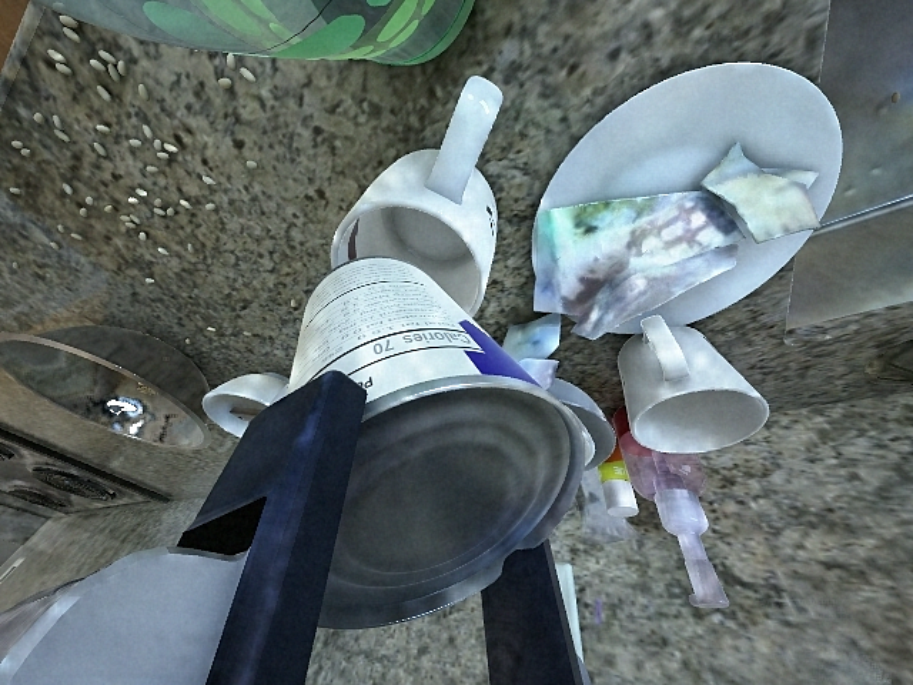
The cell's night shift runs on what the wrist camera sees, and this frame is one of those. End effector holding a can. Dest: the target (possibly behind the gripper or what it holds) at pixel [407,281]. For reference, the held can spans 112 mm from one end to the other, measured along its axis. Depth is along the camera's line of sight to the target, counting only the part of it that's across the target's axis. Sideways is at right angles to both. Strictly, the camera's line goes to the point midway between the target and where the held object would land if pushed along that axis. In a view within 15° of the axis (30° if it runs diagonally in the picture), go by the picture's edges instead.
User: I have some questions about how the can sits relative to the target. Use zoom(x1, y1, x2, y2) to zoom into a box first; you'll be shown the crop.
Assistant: zoom(50, 60, 590, 600)
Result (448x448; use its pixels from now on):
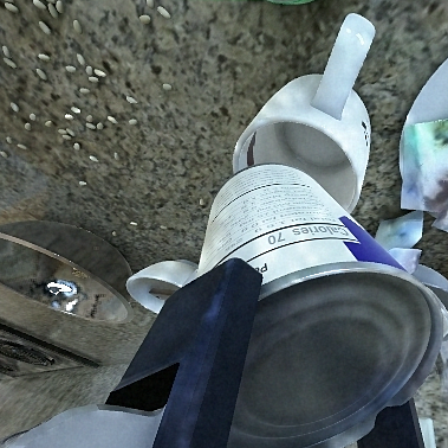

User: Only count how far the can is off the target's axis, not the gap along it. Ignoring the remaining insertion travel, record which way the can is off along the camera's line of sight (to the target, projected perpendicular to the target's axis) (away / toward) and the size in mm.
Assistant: Away, 14.3 mm

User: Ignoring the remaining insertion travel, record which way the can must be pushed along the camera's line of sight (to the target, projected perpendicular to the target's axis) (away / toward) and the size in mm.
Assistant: Toward, 14.3 mm

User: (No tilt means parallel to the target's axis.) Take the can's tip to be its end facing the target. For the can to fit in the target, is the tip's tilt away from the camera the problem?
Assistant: Yes

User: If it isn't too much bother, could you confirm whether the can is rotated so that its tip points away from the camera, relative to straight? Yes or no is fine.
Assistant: Yes

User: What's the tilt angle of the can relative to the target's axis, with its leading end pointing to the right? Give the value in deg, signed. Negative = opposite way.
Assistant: -16.4

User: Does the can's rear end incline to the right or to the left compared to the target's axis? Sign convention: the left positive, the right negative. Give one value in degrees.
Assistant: -16.4

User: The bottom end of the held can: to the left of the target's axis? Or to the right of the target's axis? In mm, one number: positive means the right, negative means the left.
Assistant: -2.0

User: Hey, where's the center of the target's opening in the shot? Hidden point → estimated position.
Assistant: [296, 183]

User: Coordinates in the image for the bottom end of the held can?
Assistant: [274, 222]

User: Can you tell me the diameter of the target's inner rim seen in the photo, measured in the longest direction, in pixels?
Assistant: 125

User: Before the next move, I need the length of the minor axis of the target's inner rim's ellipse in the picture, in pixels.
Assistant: 101

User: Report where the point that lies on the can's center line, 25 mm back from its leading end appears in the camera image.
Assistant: [280, 240]

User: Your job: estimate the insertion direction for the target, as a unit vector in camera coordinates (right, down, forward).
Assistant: [0.13, -0.67, 0.73]

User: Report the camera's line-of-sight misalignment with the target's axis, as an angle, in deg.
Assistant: 35.2

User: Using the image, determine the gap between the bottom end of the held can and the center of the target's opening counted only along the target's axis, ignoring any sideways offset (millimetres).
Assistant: 28.2

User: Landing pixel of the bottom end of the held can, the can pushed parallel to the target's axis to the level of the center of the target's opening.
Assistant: [286, 197]

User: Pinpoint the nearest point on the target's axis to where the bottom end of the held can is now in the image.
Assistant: [284, 208]
